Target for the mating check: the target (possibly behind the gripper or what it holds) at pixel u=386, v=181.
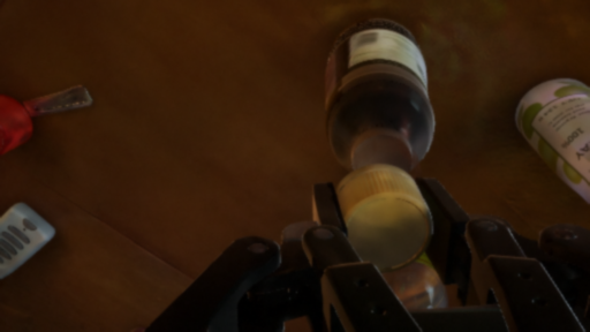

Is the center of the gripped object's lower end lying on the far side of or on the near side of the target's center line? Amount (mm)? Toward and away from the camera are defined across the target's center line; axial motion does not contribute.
1 mm to the far side
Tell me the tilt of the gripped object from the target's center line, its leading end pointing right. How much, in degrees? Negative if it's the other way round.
-9
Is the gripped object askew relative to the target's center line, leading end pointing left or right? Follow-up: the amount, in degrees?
9° left
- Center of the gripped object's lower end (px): x=375, y=204
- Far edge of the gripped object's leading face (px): x=378, y=241
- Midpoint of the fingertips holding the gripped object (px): x=371, y=203
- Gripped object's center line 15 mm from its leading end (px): x=383, y=227
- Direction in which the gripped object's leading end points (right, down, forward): [-0.02, -0.44, 0.90]
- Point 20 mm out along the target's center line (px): x=388, y=208
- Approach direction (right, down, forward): [0.13, -0.44, 0.89]
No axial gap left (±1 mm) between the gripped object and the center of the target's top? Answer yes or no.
No
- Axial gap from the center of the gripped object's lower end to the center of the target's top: 14 mm
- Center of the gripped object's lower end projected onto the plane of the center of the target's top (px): x=373, y=186
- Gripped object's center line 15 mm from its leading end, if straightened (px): x=376, y=227
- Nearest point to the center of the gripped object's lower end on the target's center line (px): x=388, y=200
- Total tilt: 9°
